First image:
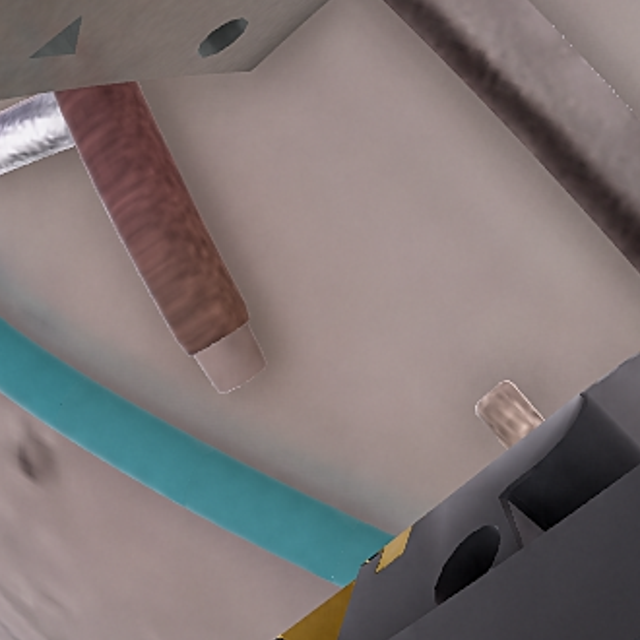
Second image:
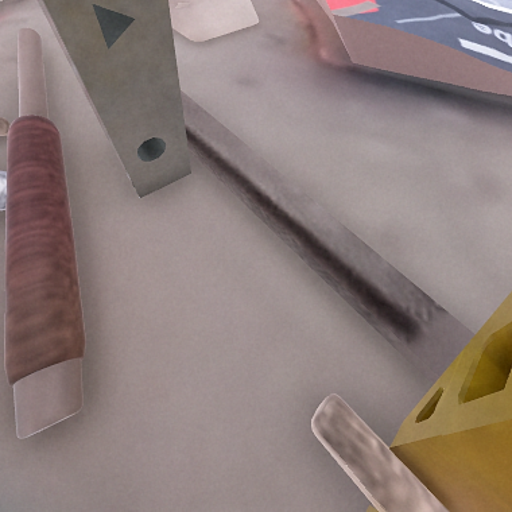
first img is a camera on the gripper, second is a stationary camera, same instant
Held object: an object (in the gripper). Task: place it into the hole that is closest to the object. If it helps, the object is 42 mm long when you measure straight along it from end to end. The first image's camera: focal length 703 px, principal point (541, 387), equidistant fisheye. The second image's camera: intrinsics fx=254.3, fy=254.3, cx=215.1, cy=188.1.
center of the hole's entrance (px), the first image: (222, 37)
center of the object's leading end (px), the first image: (489, 392)
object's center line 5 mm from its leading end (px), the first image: (509, 415)
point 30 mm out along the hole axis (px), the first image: (323, 182)
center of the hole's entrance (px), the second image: (151, 149)
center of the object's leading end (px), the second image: (320, 407)
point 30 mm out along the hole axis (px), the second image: (201, 225)
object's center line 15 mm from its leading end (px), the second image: (405, 501)
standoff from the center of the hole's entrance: 73.0 mm
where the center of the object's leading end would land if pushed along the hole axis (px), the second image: (155, 154)
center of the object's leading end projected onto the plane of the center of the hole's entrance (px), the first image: (233, 35)
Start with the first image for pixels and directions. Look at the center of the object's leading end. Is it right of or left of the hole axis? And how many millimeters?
right, 1.7 mm
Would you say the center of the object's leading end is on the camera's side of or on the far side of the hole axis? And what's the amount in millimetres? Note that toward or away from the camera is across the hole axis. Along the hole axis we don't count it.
far side, 1.9 mm
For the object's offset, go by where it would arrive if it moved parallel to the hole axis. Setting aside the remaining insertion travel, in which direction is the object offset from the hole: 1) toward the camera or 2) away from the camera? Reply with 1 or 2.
2
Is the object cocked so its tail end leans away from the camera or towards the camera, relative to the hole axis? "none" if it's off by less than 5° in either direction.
towards
